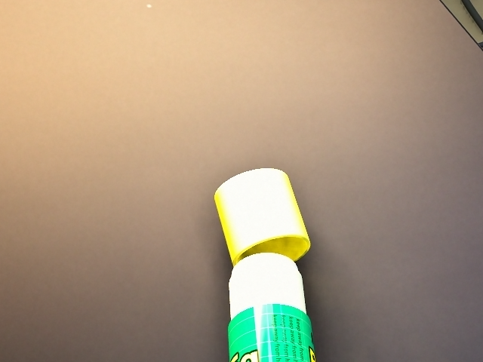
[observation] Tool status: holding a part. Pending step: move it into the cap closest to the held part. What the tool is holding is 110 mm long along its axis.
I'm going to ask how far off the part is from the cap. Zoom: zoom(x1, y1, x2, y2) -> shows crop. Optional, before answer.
zoom(150, 172, 340, 362)
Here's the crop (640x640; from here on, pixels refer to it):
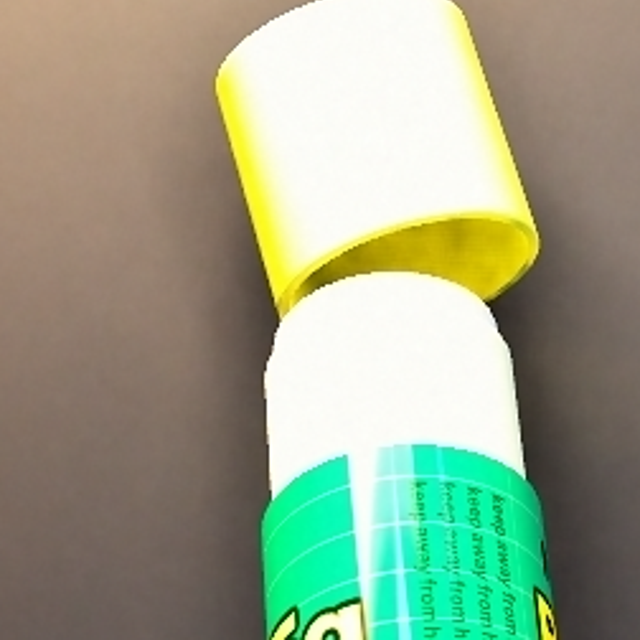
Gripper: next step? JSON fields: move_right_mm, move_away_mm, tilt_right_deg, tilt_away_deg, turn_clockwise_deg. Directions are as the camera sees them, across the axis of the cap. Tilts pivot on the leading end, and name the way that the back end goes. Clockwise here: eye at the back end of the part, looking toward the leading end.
{"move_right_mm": 4.4, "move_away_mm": -0.4, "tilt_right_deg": 9, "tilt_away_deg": 15, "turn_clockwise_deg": 0}
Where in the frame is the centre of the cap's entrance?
(409, 279)
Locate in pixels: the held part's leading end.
(385, 337)
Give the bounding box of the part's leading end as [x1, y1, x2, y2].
[273, 268, 497, 403]
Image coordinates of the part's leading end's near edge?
(369, 270)
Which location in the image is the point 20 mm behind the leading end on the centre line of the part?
(398, 488)
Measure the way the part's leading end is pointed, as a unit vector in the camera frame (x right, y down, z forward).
[-0.05, -0.74, 0.67]
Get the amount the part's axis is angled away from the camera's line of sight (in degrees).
53
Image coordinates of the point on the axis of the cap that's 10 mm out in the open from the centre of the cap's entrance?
(434, 360)
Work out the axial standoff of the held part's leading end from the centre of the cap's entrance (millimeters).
5.6
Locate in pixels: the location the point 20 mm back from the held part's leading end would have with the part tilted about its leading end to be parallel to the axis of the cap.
(435, 503)
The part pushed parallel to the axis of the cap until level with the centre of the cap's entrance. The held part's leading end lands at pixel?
(371, 292)
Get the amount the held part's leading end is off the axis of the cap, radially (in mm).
4.4
